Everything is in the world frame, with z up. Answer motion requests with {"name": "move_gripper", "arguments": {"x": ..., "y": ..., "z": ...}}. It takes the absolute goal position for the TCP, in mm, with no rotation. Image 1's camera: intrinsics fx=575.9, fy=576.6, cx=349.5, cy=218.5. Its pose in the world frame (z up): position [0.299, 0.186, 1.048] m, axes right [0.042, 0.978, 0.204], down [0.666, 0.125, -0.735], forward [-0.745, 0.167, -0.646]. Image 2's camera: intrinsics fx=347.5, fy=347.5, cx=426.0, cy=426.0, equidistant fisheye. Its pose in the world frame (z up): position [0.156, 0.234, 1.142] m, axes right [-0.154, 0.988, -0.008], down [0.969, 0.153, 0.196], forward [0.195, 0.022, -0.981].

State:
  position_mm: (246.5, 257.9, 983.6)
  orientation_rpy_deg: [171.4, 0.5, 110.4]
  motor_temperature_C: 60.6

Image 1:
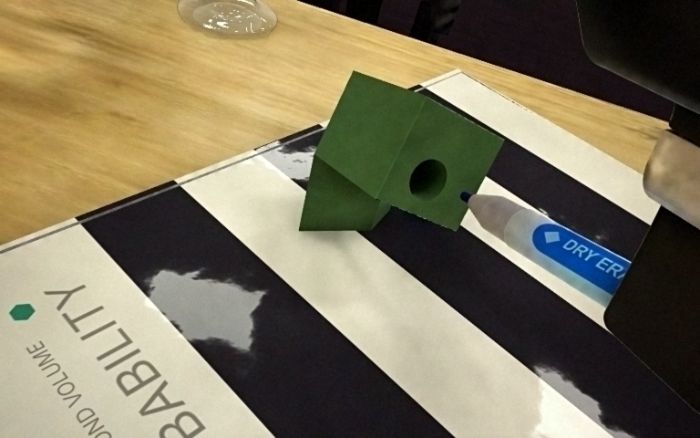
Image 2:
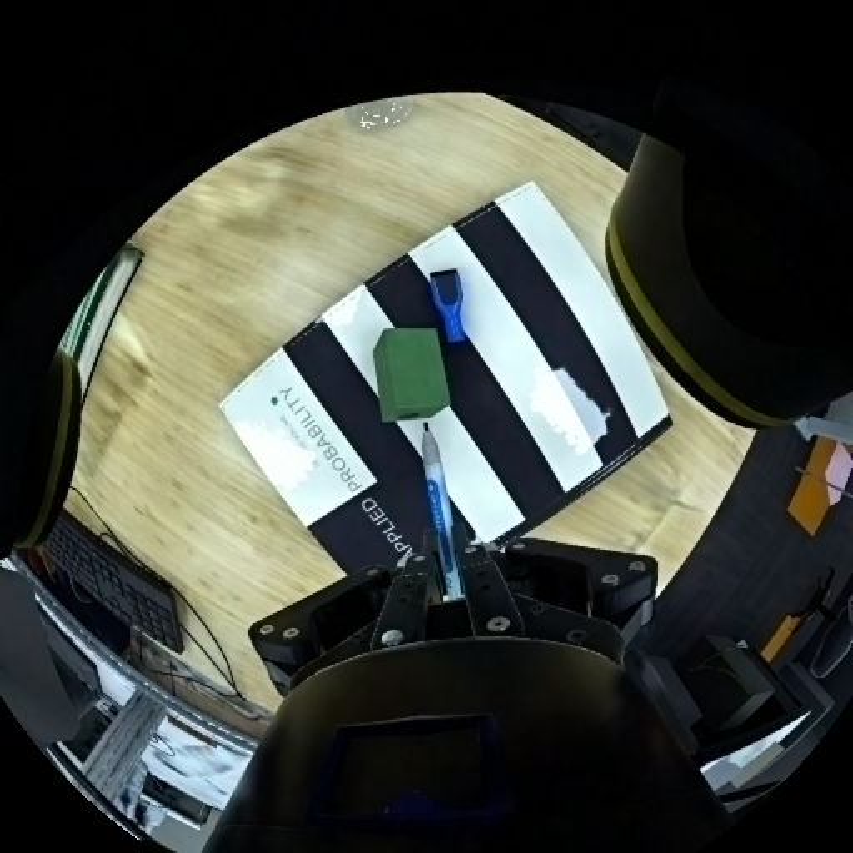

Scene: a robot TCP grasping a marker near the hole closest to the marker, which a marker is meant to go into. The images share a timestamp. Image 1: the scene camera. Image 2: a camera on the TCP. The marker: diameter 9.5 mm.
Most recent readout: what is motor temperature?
60.6 C
